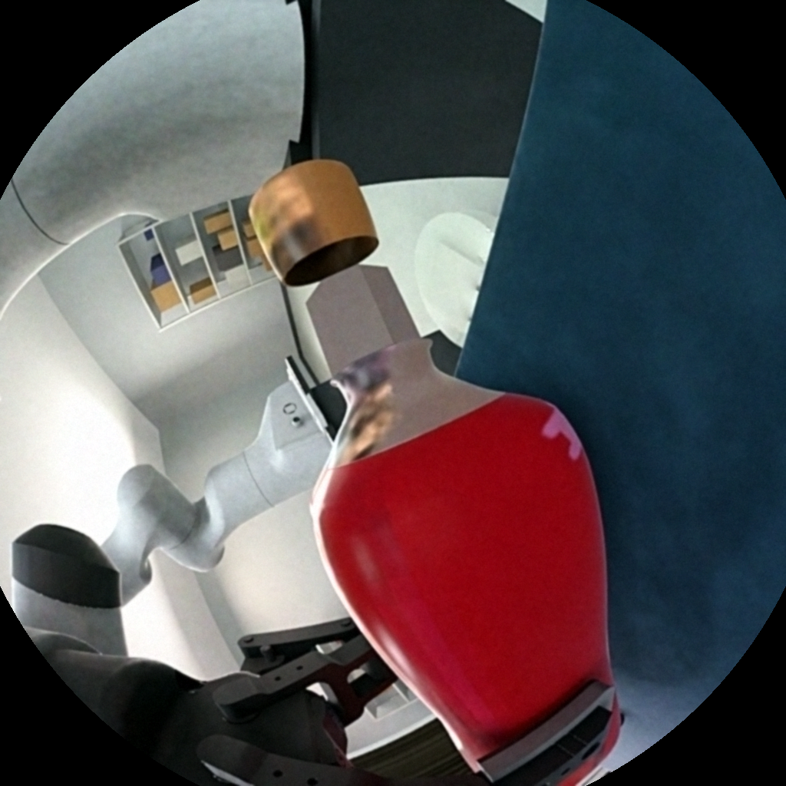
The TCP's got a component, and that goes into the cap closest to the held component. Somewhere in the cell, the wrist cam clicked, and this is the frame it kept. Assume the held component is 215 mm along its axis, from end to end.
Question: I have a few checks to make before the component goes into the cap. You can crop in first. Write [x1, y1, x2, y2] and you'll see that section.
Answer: [100, 120, 590, 610]
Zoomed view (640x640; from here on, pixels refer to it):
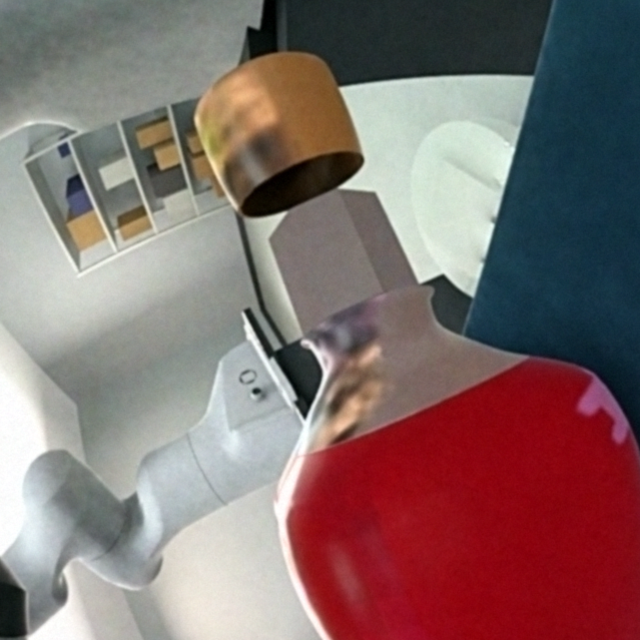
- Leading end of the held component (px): (326, 223)
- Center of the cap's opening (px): (301, 186)
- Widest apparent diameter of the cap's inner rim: 131 px
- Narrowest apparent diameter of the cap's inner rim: 39 px
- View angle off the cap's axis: 72.0°
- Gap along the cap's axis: 8.6 mm
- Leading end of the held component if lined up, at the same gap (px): (317, 223)
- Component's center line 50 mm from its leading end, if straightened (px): (419, 436)
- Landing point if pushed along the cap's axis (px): (310, 188)

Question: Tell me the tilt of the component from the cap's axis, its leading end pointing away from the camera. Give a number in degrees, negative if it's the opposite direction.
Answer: +15.5

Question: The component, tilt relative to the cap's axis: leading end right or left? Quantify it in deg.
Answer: Right, 1.1°

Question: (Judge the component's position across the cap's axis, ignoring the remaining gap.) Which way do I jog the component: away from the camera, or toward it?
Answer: toward

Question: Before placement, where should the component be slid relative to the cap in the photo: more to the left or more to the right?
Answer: It should be slid more to the left.

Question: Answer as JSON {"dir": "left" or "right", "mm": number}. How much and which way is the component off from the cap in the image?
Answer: {"dir": "right", "mm": 1.5}
